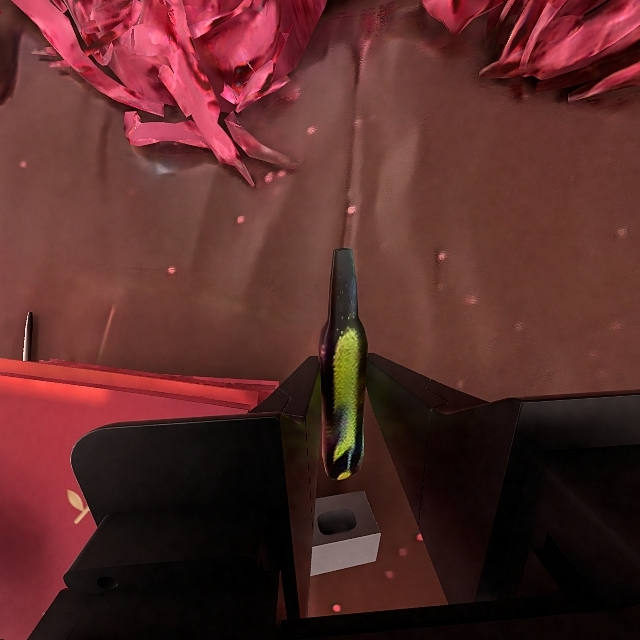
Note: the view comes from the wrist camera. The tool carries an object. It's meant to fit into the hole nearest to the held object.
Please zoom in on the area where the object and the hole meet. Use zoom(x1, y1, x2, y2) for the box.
zoom(210, 350, 450, 590)
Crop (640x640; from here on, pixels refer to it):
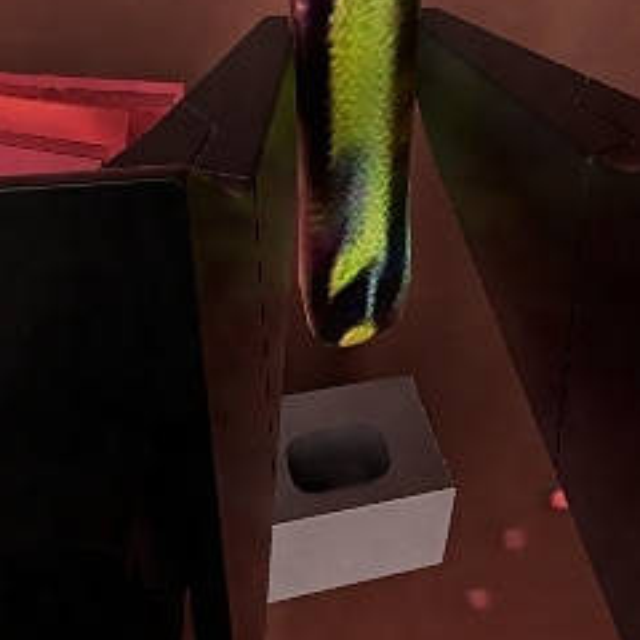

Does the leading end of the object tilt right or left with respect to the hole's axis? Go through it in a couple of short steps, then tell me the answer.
Leading end at (354, 333)
50 mm back along its center line: (355, 126)
If it were straight, that would be at (379, 104)
The difference has a component of 20.9 px left
At about 6.29 px/mm, that's 20.9 / 6.29 = 3.3 mm
Its rear end leans asin(3.3 / 50) = 4° that way, so its leading end points right
=> Right

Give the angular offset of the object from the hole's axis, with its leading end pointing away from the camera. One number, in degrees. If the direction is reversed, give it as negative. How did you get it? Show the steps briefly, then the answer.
If it were straight, the object would be seen about 41° from end-on
It's seen about 34° from end-on
Its rear end leans 41 - 34 = 7° towards the camera, so its leading end points away from the camera
=> 7

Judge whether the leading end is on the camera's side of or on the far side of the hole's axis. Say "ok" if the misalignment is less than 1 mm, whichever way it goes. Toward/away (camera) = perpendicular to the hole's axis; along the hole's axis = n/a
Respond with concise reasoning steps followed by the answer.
Leading end at (354, 333), hole at (338, 456)
Gap along the axis ≈ 33.6 mm
Pushed straight in, it lands at (340, 458)
Its miss has a component of 1.4 px towards the camera
Scale that way ≈ 5.06 px/mm
Offset = 1.4 / 5.06 = 0.3 mm
=> ok
